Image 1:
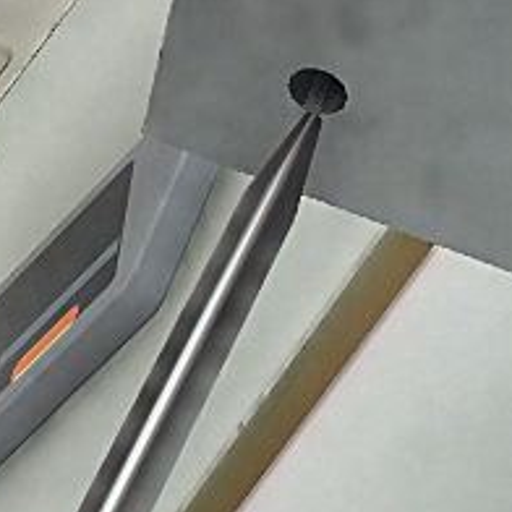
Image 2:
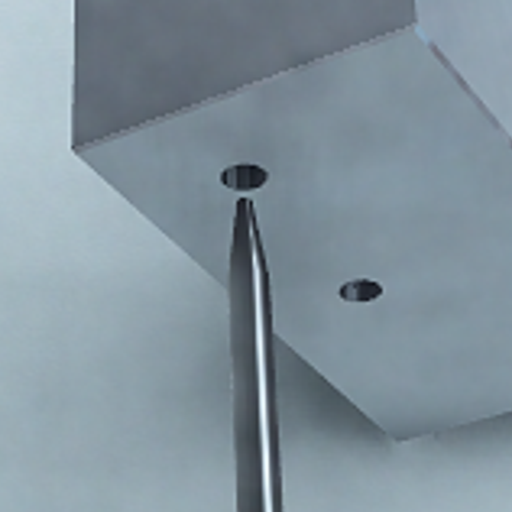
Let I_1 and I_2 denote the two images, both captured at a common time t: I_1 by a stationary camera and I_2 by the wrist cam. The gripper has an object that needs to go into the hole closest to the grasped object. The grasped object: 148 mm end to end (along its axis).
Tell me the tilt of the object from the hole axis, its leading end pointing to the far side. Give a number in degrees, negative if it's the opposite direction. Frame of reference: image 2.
5.0
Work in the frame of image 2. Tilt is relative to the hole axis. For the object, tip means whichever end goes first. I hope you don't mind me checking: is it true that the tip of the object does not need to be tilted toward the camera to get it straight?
No
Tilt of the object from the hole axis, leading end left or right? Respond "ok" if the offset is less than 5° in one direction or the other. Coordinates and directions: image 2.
ok
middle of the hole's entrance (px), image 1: (317, 91)
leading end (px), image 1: (312, 120)
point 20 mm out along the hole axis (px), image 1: (252, 261)
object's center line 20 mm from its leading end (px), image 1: (231, 280)
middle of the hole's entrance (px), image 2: (244, 177)
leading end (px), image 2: (244, 202)
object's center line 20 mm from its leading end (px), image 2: (251, 348)
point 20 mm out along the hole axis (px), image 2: (250, 329)
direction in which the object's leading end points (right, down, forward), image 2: [-0.02, -0.74, 0.68]
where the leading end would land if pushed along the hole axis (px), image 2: (243, 180)
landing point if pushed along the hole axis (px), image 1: (321, 96)
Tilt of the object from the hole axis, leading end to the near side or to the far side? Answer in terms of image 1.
far side
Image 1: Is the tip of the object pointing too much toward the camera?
No
